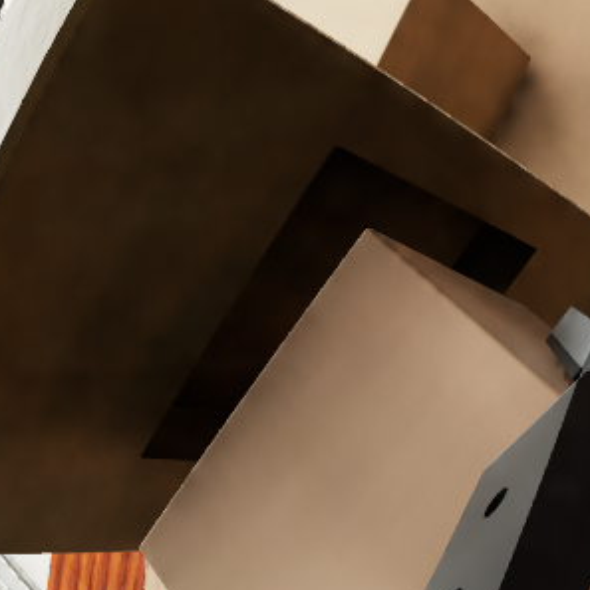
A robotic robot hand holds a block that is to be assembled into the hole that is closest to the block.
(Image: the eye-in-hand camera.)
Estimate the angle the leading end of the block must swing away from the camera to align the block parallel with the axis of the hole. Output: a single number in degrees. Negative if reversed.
6

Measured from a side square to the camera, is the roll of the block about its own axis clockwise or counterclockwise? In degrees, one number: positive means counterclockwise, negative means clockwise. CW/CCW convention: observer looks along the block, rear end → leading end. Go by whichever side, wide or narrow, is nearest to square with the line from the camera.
21

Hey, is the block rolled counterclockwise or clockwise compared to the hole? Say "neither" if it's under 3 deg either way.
Clockwise

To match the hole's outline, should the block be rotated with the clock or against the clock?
against

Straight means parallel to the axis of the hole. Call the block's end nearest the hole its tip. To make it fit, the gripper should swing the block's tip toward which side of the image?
Right

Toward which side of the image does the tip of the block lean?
Left
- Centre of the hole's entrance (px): (358, 344)
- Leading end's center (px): (354, 413)
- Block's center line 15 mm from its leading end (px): (414, 475)
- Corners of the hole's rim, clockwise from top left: (335, 144), (537, 248), (373, 464), (139, 458)
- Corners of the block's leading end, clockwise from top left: (365, 224), (523, 304), (349, 520), (136, 548)
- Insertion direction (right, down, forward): [-0.59, -0.58, 0.57]
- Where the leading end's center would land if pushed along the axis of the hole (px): (321, 371)
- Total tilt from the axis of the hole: 7 deg
